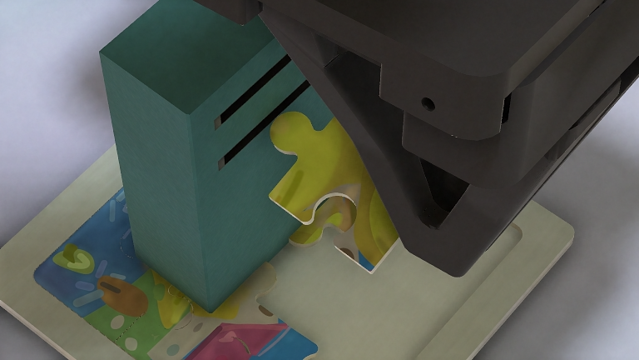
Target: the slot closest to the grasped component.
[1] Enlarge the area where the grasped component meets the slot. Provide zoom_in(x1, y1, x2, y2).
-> zoom_in(160, 0, 450, 290)
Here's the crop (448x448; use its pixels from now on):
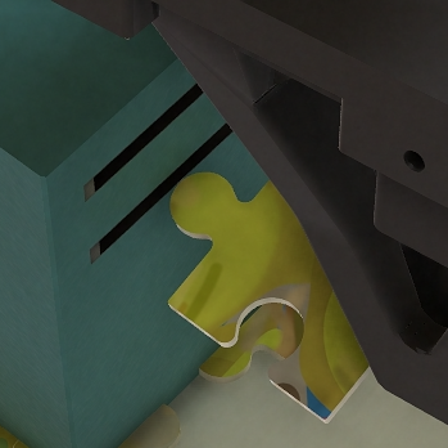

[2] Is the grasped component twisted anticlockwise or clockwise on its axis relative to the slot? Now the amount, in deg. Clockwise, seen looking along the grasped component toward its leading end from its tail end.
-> Anticlockwise, 16°

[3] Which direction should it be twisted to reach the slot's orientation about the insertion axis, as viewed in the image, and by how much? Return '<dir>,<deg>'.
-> clockwise,16

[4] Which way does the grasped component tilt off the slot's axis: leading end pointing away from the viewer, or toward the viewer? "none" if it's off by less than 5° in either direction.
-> none

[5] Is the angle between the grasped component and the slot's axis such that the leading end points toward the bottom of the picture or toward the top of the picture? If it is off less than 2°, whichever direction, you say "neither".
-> neither
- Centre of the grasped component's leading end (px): (178, 187)
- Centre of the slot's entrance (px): (171, 181)
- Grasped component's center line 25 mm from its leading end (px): (311, 283)
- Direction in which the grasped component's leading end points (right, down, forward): [-0.76, -0.55, 0.36]
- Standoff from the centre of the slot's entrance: 1.2 mm
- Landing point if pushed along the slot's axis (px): (172, 183)
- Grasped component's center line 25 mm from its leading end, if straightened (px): (312, 281)
